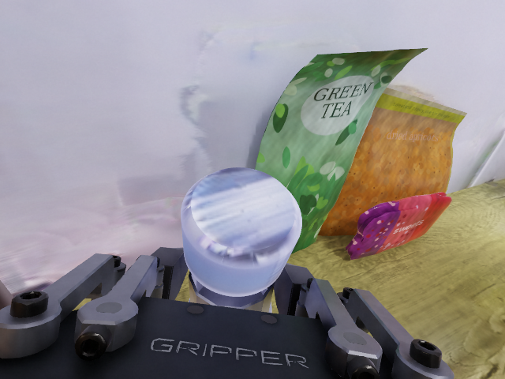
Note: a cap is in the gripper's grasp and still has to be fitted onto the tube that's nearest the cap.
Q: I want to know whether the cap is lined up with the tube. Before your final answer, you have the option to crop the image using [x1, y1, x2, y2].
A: [110, 159, 330, 379]
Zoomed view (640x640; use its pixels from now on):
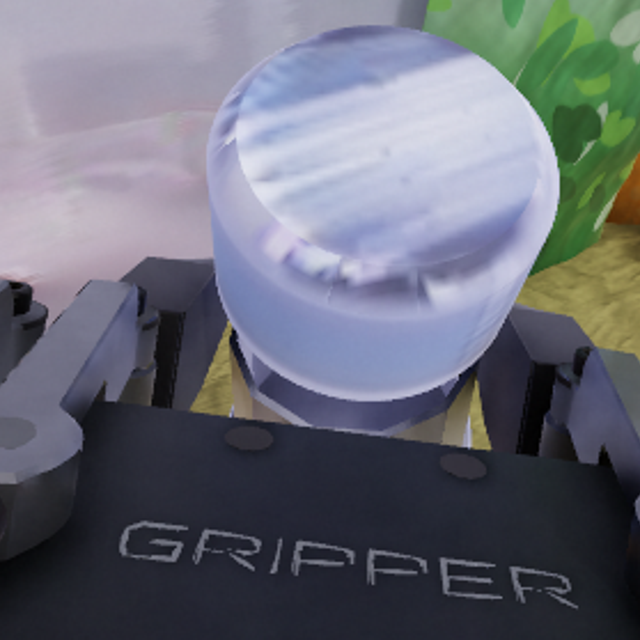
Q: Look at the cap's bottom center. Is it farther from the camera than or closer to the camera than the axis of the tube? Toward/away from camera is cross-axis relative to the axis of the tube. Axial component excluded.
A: farther
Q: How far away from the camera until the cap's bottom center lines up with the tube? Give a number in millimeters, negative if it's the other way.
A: -2
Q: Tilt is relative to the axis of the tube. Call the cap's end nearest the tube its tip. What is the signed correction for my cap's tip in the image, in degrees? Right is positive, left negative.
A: 4°
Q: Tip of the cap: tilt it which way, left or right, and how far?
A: 4° to the right
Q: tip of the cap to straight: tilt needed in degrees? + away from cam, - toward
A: -13°
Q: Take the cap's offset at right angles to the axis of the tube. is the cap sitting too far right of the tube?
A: yes
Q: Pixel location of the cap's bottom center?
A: [366, 256]
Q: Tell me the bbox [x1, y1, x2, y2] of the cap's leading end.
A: [217, 141, 509, 404]
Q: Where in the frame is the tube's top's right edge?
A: [481, 330]
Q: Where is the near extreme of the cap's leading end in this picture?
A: [354, 404]
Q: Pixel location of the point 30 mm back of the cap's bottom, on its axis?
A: [387, 152]
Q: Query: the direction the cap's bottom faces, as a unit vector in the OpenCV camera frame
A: [-0.15, 0.66, 0.73]
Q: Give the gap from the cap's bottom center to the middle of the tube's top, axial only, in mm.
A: 15 mm
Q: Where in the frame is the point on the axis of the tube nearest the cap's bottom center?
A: [362, 265]
